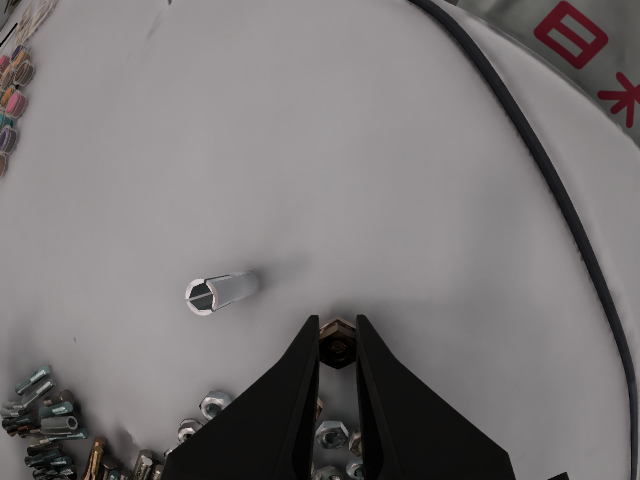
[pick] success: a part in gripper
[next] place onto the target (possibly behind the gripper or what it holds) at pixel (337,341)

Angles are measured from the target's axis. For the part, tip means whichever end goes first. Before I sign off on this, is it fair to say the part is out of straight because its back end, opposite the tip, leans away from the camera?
Yes
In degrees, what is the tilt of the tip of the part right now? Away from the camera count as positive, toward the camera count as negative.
-7°
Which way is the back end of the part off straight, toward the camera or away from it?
Away from the camera, by 7°.
